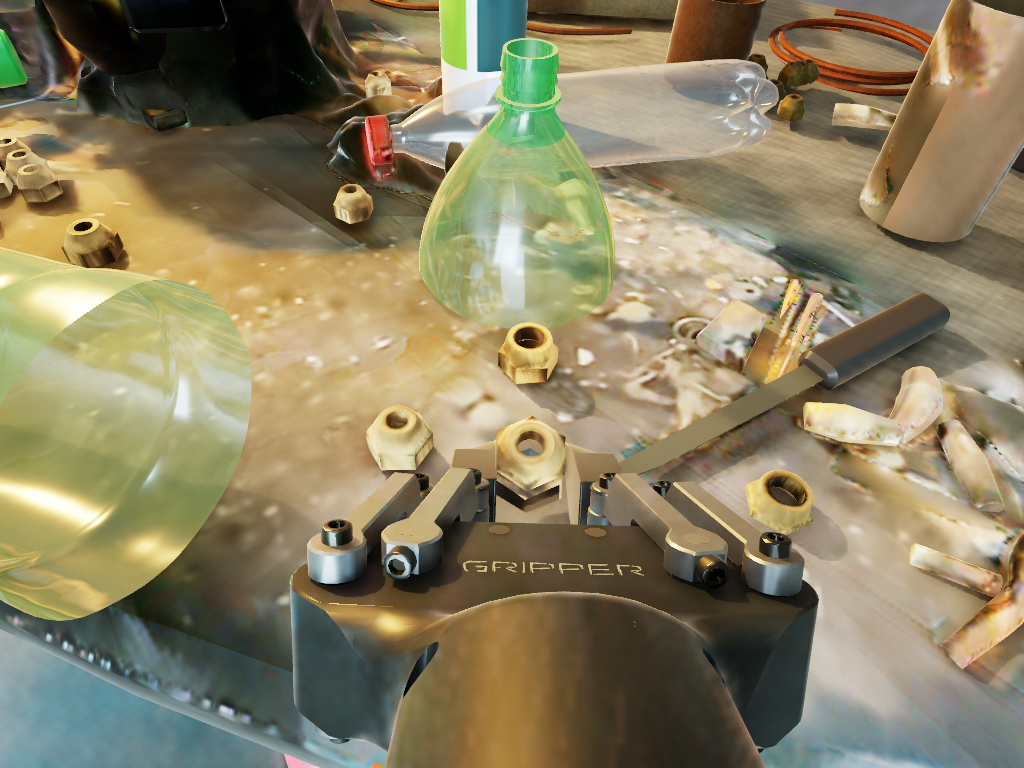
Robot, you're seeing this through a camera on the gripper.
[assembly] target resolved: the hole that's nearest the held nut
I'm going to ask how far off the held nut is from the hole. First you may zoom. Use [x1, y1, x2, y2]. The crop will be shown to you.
[420, 390, 600, 570]
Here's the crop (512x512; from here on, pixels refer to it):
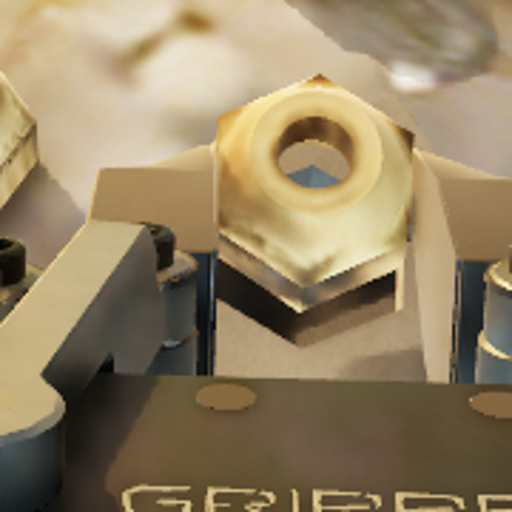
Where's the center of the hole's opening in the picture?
[307, 253]
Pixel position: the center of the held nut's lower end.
[307, 207]
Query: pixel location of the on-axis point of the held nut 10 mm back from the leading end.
[312, 178]
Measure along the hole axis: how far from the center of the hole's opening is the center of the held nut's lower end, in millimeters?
14 mm
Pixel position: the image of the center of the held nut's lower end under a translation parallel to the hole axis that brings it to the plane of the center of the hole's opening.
[302, 271]
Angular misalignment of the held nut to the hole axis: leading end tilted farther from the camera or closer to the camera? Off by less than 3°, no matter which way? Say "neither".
Farther
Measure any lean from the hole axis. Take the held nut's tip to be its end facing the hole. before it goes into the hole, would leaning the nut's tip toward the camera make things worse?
no
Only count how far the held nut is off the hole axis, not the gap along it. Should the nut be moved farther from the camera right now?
Yes
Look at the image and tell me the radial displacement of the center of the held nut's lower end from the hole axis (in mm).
3
